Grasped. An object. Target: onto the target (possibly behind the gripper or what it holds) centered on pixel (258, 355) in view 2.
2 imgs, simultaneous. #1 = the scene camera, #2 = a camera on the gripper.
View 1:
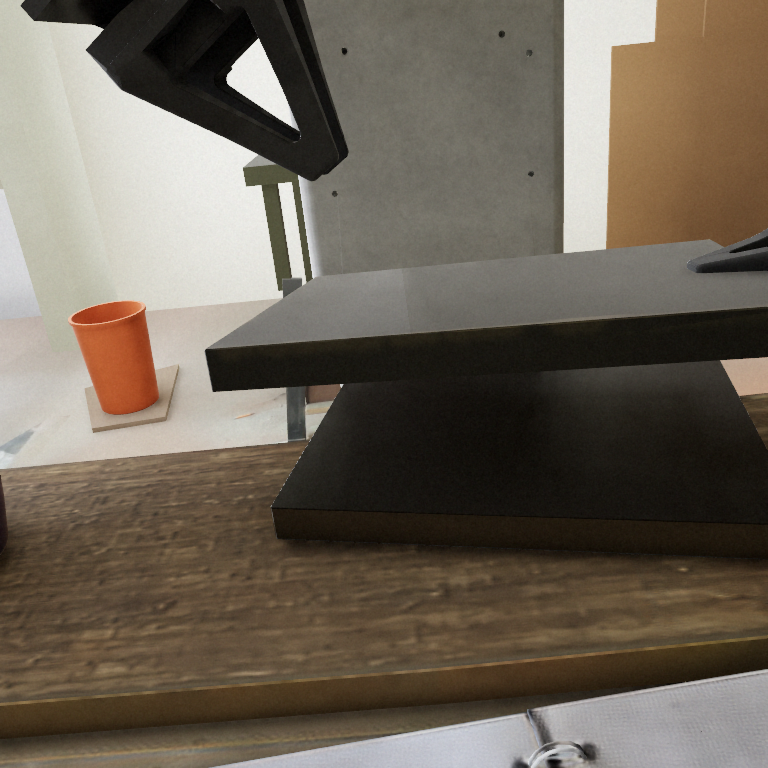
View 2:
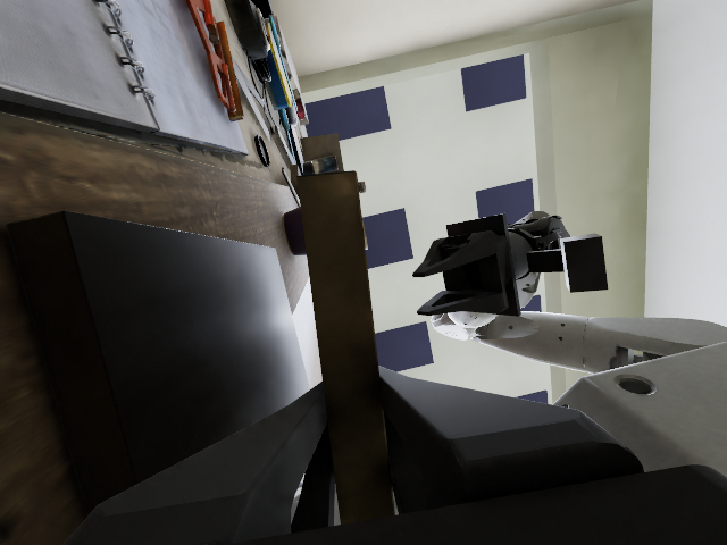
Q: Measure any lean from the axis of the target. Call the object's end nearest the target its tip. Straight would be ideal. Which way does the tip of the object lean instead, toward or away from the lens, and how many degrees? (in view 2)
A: Toward the lens, 4°

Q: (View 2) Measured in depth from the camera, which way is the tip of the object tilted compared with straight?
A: Toward the camera

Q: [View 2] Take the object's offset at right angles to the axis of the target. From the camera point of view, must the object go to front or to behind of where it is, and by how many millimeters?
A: To front, 10.0 mm

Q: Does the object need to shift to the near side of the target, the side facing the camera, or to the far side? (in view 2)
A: near

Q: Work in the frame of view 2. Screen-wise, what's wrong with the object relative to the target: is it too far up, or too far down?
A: It's too far down on the screen.

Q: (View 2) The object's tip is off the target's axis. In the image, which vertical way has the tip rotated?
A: Up

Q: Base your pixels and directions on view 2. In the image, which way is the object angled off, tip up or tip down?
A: Tip up

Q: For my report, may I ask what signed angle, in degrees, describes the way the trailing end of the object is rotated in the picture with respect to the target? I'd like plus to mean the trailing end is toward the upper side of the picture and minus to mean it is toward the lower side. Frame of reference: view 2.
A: -6°
